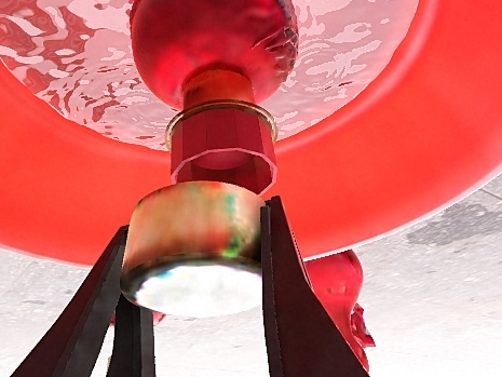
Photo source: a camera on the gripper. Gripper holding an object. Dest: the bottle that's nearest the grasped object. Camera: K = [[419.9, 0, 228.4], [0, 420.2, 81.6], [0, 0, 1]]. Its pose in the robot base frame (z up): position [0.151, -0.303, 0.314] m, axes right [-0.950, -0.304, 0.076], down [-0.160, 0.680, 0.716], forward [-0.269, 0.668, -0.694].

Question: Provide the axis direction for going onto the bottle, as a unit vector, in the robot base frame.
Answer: [0.00, 0.00, -1.00]

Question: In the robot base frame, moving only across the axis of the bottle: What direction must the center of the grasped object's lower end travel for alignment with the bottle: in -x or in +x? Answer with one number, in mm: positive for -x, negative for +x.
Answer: 11

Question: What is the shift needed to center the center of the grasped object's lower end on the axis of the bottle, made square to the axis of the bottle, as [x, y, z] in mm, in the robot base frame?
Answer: [-10.5, 4.0, 0.0]

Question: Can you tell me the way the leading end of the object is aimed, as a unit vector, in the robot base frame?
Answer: [-0.04, 0.04, -1.00]

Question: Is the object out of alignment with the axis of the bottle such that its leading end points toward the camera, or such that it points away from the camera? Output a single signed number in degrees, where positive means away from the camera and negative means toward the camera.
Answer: 2.9

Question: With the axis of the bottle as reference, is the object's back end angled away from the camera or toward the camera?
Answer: Toward

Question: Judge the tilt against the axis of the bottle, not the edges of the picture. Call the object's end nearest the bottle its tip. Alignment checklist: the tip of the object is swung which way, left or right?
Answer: right

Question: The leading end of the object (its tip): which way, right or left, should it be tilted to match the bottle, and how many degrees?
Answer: Left, 1.7°

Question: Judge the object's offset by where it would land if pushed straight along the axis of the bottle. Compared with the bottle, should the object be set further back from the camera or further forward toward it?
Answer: Further back

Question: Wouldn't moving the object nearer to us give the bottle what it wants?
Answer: No

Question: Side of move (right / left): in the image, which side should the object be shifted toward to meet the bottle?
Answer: Right

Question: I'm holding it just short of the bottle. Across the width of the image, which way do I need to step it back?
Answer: To the right.

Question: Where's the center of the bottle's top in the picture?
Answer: [224, 179]

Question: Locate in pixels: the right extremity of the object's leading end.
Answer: [270, 216]

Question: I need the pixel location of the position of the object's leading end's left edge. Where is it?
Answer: [131, 222]

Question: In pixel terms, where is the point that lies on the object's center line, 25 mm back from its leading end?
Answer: [201, 299]

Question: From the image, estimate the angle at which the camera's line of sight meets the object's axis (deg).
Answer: 61.0 deg

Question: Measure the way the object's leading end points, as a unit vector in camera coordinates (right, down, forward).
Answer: [-0.05, -0.68, 0.73]

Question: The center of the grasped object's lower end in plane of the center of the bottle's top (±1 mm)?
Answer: No

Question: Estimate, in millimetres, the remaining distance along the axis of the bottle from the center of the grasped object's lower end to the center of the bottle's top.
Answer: 18 mm

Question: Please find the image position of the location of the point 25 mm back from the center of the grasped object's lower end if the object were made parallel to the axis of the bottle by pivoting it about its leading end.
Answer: [204, 301]

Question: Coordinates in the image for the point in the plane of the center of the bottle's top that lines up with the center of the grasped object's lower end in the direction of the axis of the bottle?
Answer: [199, 170]
